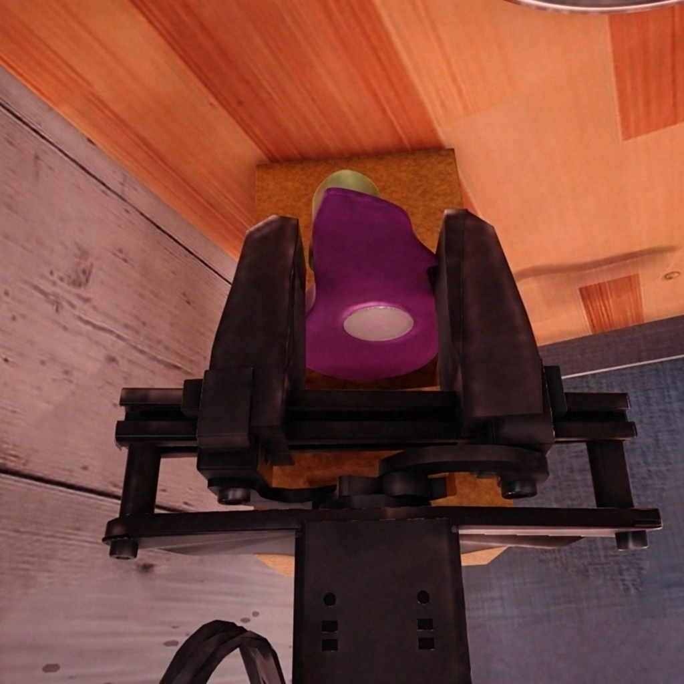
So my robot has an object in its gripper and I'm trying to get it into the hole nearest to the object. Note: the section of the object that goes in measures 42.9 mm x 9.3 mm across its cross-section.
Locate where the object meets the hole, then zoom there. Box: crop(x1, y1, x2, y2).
crop(250, 130, 550, 430)
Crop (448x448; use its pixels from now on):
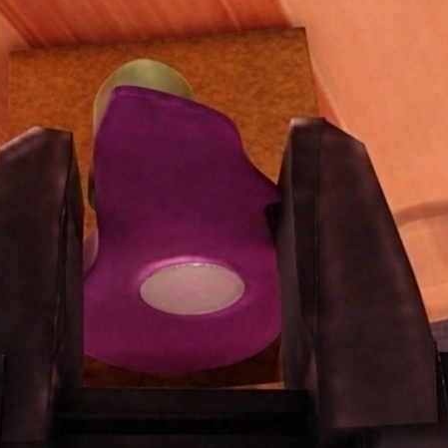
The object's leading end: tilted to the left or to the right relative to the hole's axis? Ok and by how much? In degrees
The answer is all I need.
1 degree right
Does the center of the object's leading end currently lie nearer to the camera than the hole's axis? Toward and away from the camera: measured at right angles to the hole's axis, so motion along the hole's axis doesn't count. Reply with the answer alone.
No
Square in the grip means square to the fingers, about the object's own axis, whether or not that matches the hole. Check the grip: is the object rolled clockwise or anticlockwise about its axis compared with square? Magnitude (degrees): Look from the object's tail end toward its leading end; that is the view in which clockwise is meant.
0 degrees
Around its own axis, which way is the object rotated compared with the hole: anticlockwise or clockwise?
Clockwise
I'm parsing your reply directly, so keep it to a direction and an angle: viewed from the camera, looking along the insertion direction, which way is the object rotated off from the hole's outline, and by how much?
clockwise 2°
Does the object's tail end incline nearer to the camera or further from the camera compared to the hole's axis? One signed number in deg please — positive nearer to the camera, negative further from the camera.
-1
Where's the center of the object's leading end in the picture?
(176, 354)
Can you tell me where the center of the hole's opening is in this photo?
(180, 367)
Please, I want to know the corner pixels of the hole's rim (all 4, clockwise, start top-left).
(75, 352), (282, 337), (288, 382), (76, 398)
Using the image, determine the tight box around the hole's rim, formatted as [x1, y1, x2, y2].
[75, 337, 288, 398]
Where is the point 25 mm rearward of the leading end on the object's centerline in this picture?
(170, 300)
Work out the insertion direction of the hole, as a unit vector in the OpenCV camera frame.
[0.06, 0.43, 0.90]
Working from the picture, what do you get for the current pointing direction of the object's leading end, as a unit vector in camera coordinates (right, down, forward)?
[0.08, 0.44, 0.89]
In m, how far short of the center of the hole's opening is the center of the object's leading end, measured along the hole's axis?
0.0016 m
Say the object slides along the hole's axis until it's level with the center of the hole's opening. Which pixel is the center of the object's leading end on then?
(176, 357)
